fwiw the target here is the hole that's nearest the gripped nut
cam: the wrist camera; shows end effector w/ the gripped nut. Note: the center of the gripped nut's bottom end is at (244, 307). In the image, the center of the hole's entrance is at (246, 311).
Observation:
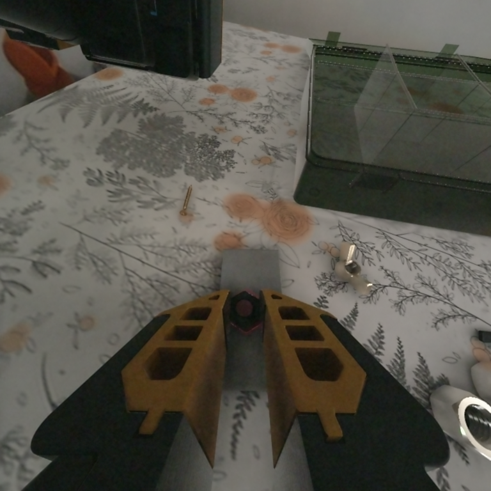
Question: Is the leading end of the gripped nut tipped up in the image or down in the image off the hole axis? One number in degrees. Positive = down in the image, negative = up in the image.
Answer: -10
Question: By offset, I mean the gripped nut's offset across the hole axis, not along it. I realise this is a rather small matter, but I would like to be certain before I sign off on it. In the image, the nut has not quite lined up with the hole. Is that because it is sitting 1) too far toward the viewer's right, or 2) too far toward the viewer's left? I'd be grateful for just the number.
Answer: 2
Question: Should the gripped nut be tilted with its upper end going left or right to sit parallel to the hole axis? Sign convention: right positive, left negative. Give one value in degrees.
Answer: 2
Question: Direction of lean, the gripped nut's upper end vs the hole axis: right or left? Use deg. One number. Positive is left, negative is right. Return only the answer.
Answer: 2
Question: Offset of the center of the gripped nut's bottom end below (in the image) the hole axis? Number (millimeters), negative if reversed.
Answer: -2
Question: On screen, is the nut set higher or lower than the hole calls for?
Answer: higher
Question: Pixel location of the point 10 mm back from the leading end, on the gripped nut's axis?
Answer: (244, 309)
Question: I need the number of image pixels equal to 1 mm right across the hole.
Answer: 1.6
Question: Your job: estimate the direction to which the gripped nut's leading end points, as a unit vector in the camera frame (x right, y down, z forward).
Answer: [0.01, 0.26, 0.96]
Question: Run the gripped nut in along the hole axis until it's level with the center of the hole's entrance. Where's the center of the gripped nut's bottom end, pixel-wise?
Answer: (244, 308)
